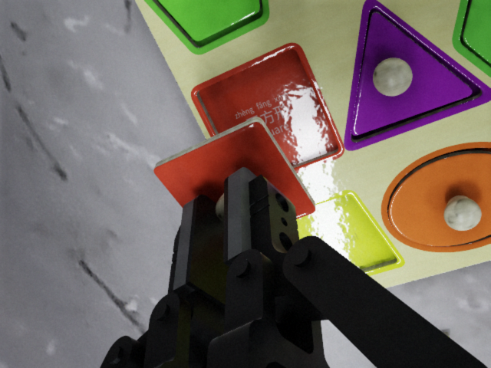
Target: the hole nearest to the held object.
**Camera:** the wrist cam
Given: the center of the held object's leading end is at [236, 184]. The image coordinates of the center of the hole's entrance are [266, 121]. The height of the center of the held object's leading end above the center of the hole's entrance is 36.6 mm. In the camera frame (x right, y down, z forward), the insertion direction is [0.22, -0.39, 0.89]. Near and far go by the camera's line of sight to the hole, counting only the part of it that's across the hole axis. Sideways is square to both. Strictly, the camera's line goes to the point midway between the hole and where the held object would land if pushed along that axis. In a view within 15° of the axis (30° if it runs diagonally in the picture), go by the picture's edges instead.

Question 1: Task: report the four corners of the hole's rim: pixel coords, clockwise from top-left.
[193, 92], [295, 46], [340, 151], [241, 187]
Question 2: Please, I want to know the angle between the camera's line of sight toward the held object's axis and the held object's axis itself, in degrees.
38.3
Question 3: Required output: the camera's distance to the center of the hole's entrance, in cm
21.4 cm
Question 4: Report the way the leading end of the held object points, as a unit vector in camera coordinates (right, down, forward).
[0.07, -0.61, 0.79]
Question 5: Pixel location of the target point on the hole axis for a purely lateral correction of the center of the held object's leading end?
[246, 153]
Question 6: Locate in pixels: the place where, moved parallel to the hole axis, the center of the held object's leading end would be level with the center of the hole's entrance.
[257, 149]
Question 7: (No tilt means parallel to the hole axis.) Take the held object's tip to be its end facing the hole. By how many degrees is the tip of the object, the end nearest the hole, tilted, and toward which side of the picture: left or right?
13.9° to the left
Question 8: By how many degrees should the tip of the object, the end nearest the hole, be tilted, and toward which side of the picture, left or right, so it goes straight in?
13.9° to the right
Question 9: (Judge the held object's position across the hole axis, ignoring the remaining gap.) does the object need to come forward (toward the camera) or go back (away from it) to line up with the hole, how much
forward, 12.1 mm
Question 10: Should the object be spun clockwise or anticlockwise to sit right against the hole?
clockwise
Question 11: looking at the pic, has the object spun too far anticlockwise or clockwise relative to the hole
anticlockwise
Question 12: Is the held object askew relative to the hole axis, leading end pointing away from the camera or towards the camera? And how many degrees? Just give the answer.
8.7° towards
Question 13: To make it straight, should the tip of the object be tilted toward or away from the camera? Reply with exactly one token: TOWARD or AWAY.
AWAY
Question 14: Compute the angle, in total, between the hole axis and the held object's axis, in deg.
16.3
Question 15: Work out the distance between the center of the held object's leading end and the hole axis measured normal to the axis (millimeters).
12.4
